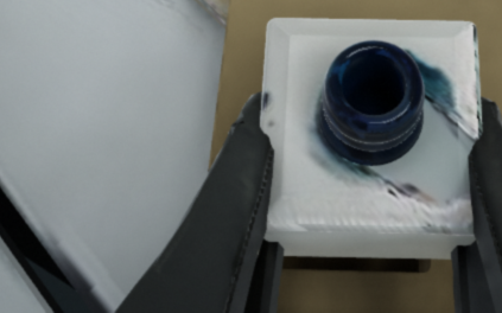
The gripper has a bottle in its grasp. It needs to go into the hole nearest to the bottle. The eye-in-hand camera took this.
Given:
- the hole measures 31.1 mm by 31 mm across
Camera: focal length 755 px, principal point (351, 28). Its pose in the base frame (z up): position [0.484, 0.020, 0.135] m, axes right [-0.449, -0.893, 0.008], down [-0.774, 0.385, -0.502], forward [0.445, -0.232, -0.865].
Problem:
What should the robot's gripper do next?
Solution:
Swing the bottle's tail end 6° farther from the camera, pivoting on its bottom. Move the bottle 3.3 mm left and 3.1 mm farther from the camera. Then guide it straight in.

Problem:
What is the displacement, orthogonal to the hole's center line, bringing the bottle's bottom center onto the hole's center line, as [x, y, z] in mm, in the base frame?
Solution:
[4.3, 1.3, 0.0]

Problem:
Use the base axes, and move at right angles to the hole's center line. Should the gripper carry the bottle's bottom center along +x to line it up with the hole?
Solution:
Yes

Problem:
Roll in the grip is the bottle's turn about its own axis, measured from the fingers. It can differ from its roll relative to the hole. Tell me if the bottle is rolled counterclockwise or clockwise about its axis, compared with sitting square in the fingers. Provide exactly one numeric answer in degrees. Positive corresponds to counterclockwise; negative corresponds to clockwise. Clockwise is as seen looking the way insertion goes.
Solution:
0

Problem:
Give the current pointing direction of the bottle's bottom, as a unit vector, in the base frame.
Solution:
[0.09, -0.06, -0.99]

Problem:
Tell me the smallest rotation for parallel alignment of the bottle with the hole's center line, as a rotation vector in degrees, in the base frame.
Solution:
[3, 5, 0]

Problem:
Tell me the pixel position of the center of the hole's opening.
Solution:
(348, 188)

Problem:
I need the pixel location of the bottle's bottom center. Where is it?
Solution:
(367, 166)

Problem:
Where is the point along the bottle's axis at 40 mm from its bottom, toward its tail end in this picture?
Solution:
(373, 85)

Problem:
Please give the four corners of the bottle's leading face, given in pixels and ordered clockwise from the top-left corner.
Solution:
(282, 80), (453, 83), (460, 260), (272, 256)

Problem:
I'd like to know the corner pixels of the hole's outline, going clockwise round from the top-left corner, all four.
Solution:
(273, 112), (426, 116), (431, 272), (260, 268)

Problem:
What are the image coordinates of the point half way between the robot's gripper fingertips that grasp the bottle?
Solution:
(370, 119)

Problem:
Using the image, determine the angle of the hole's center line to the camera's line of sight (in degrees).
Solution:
18°

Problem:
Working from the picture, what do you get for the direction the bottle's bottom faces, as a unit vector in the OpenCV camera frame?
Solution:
[0.00, 0.40, 0.91]

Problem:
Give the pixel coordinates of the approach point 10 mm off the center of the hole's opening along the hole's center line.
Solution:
(348, 170)

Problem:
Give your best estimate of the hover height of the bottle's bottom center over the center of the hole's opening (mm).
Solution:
21.6 mm

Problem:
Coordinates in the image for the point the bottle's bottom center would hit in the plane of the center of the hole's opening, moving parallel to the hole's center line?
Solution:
(364, 205)

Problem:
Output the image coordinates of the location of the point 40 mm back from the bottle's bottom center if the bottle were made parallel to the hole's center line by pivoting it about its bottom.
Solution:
(376, 51)

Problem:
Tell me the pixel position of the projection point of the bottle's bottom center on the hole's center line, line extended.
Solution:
(348, 147)
